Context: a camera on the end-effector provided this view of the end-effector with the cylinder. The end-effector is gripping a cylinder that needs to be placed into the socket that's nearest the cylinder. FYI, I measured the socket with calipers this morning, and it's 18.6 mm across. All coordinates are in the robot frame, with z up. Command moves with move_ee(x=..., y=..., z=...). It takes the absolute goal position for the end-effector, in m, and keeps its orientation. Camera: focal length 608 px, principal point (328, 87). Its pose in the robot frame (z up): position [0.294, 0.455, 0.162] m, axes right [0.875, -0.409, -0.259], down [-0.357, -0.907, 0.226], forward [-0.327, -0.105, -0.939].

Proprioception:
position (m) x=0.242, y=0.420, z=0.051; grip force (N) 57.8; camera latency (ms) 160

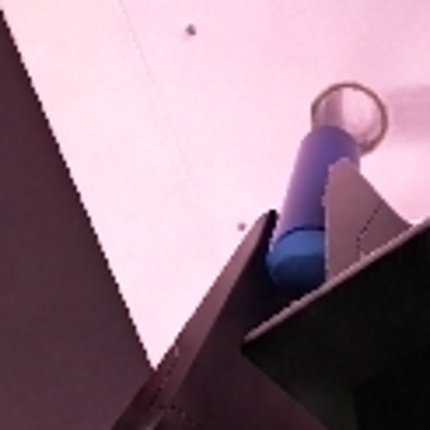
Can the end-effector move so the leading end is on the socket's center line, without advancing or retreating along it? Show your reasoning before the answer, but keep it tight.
Now at x=0.242, y=0.420, z=0.051
Move by x=0.001, y=0.002, z=0.000
x: 0.242 + 0.001 = 0.243
y: 0.420 + 0.002 = 0.422
z: 0.051 + 0.000 = 0.051
Answer: move_ee(x=0.243, y=0.422, z=0.051)
